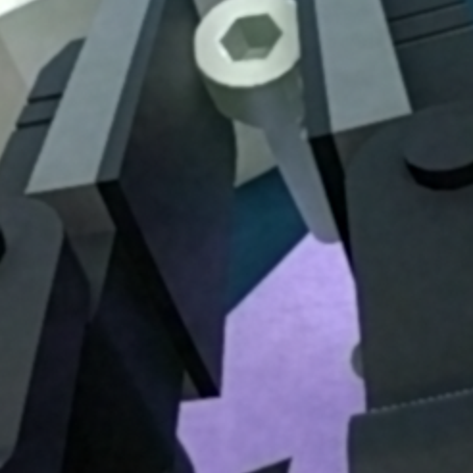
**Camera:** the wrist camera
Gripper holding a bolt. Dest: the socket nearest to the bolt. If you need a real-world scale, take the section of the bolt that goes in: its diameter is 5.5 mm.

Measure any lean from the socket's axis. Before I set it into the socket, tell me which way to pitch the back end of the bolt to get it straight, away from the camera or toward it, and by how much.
Away from the camera by 12°
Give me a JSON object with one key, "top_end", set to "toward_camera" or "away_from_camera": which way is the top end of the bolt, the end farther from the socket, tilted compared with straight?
{"top_end": "toward_camera"}
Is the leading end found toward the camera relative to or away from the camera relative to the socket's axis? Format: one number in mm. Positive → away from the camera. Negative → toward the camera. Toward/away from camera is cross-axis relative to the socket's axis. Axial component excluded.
2.0
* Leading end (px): [331, 226]
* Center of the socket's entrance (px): [381, 357]
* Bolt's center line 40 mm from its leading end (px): [254, 47]
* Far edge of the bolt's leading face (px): [325, 209]
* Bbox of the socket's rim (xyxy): [350, 331, 412, 383]
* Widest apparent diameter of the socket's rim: 62 px
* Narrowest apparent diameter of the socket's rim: 51 px
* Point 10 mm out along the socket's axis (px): [369, 324]
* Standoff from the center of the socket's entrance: 32.3 mm
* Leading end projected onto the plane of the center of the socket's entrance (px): [375, 347]
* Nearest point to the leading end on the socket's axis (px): [337, 237]
